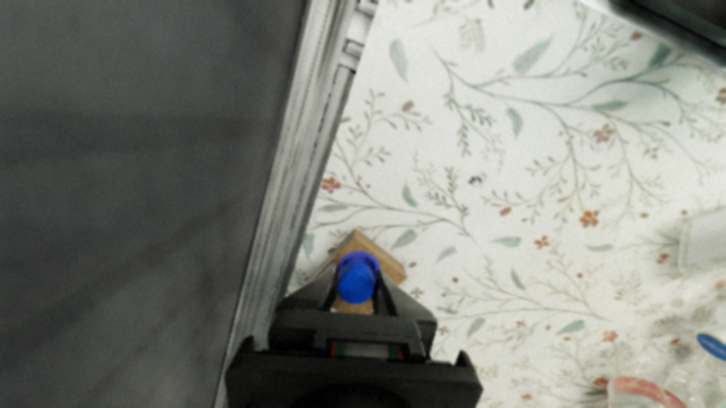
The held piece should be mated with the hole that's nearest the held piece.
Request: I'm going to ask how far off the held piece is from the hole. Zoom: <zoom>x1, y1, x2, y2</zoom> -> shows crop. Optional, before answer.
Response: <zoom>270, 210, 420, 360</zoom>
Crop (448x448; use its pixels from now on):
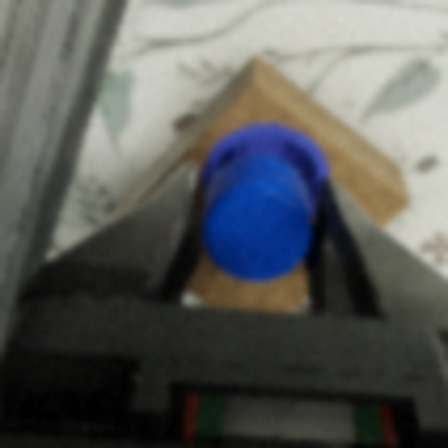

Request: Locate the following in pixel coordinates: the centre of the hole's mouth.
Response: (266,180)

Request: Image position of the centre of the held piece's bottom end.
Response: (257,201)

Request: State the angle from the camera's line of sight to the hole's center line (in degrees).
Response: 35°

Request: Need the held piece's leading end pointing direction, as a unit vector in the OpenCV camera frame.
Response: [-0.02, -0.20, 0.98]

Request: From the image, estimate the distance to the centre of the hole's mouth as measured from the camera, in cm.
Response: 21.2 cm

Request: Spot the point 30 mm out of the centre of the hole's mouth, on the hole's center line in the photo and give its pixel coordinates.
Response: (264,247)

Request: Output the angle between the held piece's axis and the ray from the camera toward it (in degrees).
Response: 30°

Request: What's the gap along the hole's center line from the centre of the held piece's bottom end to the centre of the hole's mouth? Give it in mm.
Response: 11.5 mm

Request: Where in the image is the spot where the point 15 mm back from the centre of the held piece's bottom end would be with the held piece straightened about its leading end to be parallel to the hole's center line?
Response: (255,236)

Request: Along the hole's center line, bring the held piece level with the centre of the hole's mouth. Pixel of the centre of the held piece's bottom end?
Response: (258,178)

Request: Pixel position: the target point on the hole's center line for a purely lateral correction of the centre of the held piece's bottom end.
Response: (265,203)

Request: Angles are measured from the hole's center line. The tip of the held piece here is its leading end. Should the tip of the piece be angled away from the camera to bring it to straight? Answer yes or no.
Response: no
